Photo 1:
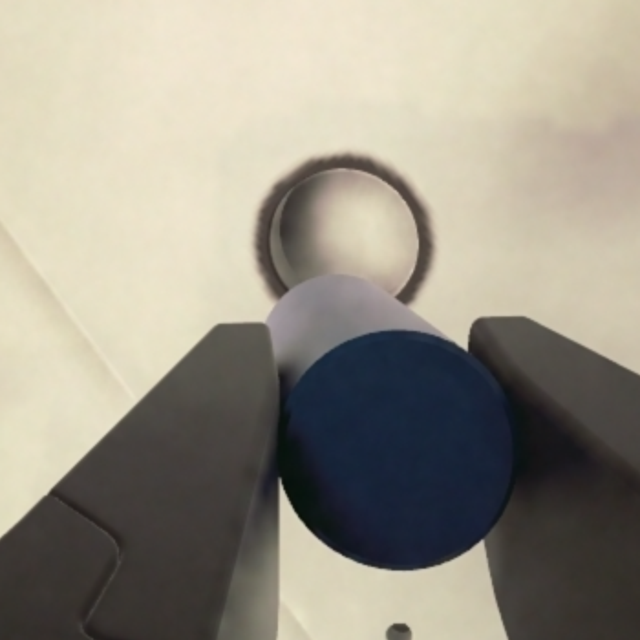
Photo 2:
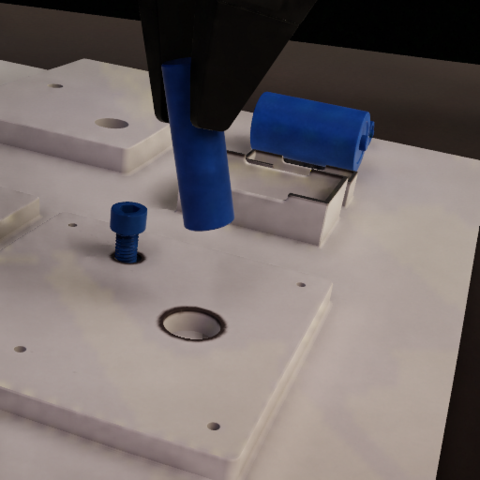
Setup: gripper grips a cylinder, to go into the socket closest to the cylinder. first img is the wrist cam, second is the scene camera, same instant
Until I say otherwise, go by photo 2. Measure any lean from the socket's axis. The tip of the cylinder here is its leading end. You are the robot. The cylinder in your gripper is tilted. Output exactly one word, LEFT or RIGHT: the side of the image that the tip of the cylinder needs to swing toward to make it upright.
LEFT
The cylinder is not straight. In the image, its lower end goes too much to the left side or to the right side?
right
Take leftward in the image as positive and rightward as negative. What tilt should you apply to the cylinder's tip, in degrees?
13°
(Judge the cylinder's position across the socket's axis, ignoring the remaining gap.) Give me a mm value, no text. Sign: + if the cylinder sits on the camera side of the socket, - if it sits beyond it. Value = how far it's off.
-5.6
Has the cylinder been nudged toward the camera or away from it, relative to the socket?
Away from it
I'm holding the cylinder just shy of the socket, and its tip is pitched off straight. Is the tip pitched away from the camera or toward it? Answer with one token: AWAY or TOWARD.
TOWARD
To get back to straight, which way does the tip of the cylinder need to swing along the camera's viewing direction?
Away from the camera
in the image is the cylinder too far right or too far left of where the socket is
too far right
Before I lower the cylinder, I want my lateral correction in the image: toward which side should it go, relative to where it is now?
The left.
